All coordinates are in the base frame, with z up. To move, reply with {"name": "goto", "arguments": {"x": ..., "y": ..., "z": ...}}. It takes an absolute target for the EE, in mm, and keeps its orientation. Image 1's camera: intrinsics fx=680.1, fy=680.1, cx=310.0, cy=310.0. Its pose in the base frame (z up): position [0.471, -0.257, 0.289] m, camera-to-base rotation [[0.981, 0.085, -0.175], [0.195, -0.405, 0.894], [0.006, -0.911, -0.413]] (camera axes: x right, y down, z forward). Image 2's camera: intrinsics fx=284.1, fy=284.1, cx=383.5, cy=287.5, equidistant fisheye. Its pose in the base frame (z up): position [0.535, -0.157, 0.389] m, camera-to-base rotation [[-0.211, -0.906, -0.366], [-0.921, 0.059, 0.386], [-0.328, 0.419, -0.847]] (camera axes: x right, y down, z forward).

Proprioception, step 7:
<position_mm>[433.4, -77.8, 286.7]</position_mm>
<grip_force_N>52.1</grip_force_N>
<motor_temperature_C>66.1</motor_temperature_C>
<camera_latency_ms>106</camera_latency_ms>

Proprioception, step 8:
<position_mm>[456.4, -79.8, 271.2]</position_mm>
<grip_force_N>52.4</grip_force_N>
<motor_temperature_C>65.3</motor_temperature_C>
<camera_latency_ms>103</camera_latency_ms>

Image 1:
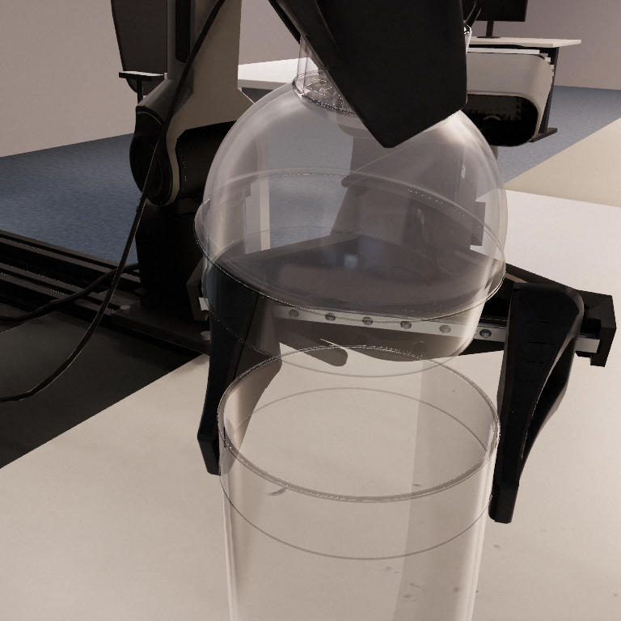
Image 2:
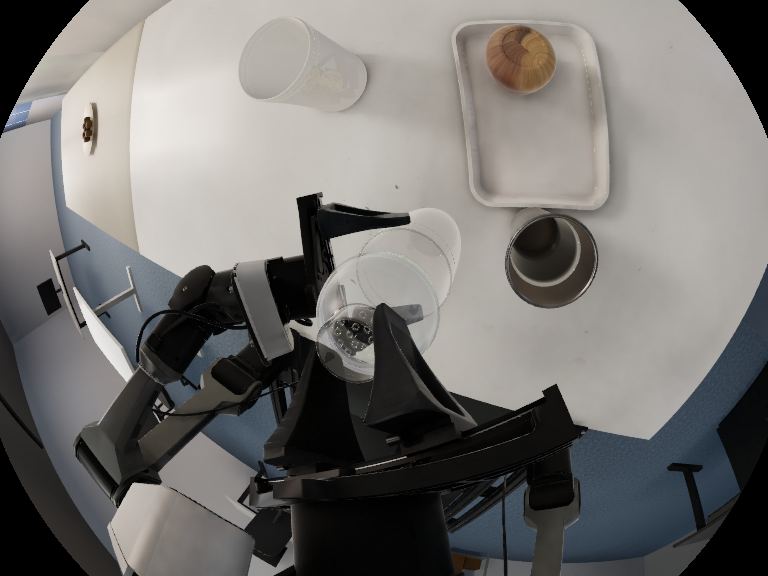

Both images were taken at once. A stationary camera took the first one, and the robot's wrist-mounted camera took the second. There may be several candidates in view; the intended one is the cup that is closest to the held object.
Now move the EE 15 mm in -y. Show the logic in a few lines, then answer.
Now at [456.4, -79.8, 271.2]
Move by [0.0, -15.0, 0.0]
x: 456.4 + 0.0 = 456.4
y: -79.8 - 15.0 = -94.8
z: 271.2 + 0.0 = 271.2
Answer: {"name": "goto", "arguments": {"x": 456.4, "y": -94.8, "z": 271.2}}

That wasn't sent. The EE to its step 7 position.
{"name": "goto", "arguments": {"x": 433.4, "y": -77.8, "z": 286.7}}
